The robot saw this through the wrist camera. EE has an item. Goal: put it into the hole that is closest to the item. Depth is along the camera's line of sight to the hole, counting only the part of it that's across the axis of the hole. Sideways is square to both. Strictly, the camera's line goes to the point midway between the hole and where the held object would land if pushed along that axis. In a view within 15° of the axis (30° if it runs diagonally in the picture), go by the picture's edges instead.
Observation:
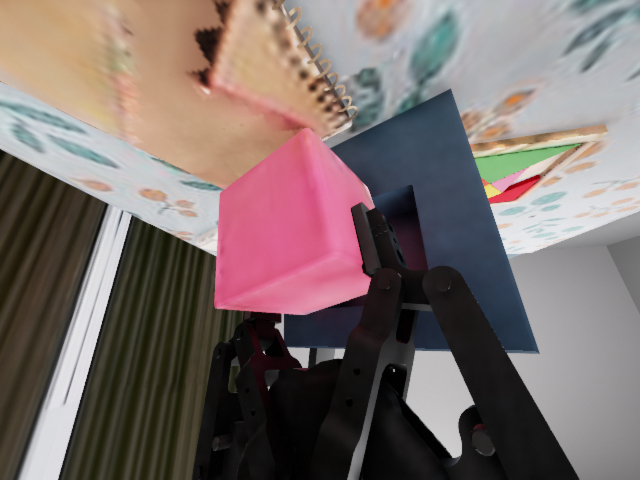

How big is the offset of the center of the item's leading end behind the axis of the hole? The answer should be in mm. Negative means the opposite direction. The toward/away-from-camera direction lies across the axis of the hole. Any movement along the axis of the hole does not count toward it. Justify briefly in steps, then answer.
Leading end at [336, 251], hole at [364, 249]
Gap along the axis ≈ 2.3 mm
Pushed straight in, it lands at [338, 251]
Its miss has a component of 21.7 px away from the viewer
Scale that way ≈ 1.26 px/mm
Offset = 21.7 / 1.26 = 17.2 mm
Answer: +17.2
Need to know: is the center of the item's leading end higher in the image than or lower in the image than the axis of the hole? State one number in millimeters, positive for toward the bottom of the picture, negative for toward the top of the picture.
+9.9
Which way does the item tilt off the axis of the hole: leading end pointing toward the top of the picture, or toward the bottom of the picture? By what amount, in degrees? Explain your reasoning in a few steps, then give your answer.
Leading end at [336, 251]
50 mm back along its center line: [289, 226]
If it were straight, that would be at [290, 229]
The difference has a component of 2.5 px toward the top of the picture
At about 1.86 px/mm, that's 2.5 / 1.86 = 1.3 mm
Its back end leans asin(1.3 / 50) = 1° that way, so its leading end points toward the bottom of the picture
Answer: down, 1 deg
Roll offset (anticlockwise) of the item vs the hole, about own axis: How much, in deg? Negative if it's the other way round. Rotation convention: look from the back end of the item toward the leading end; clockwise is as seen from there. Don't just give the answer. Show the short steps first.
Across its leading end, its midline runs from [297, 269] to [383, 229]
Matched to the hole, that would run from [297, 260] to [386, 239]
So it's rolled about 12° anticlockwise
Answer: +12
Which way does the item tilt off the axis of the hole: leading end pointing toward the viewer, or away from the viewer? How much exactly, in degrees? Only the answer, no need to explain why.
toward, 2 deg
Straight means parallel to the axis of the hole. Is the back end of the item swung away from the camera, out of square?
Yes
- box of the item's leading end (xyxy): [291, 187, 403, 315]
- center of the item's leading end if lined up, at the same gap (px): [362, 248]
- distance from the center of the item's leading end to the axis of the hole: 19.8 mm
